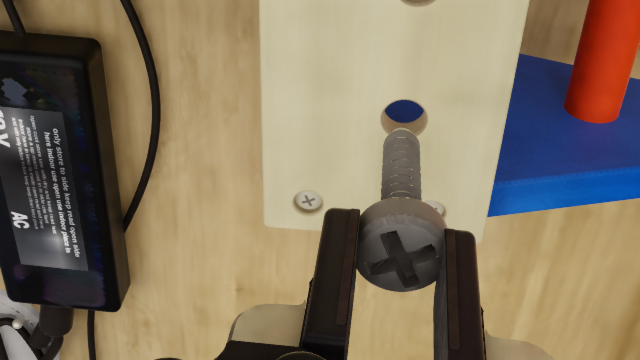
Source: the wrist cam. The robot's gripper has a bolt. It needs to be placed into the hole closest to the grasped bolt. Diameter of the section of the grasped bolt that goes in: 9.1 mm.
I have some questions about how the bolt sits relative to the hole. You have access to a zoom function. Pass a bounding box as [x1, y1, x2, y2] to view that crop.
[290, 0, 510, 220]
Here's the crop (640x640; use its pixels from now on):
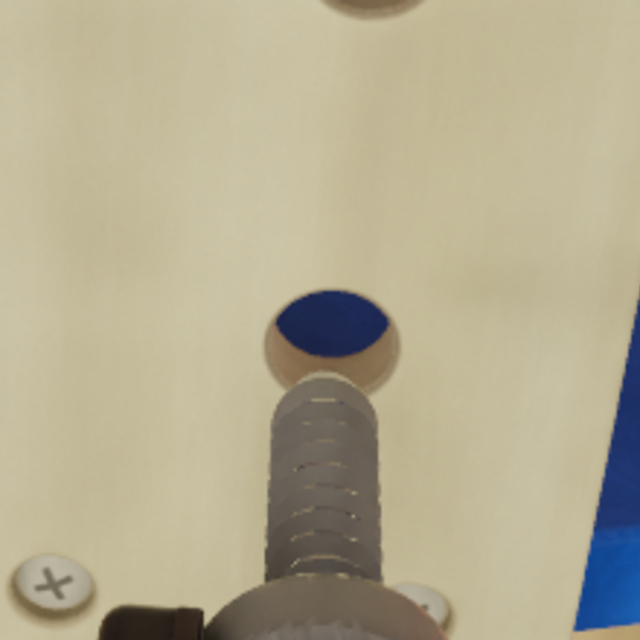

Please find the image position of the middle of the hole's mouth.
[331, 348]

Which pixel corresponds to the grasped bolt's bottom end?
[324, 399]

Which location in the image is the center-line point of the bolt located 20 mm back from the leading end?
[323, 522]

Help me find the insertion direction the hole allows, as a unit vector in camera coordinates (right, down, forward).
[0.10, -0.58, 0.81]

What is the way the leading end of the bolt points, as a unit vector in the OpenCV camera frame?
[0.09, -0.54, 0.84]

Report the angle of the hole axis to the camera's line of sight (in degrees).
31

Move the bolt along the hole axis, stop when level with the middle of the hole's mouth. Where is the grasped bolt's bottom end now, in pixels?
[326, 283]

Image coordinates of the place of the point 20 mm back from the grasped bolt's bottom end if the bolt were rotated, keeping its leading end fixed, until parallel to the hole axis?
[322, 532]

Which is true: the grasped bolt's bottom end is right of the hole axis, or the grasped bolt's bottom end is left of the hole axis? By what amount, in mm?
0.6 mm left

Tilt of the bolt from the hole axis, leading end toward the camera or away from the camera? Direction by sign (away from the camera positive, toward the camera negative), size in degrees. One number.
3

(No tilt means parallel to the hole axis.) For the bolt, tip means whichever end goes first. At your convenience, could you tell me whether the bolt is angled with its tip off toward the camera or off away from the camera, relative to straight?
Away

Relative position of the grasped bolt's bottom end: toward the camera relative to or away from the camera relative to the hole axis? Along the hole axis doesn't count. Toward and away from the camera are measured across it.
toward

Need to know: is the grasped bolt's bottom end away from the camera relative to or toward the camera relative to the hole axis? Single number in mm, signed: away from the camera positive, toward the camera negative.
-7.2
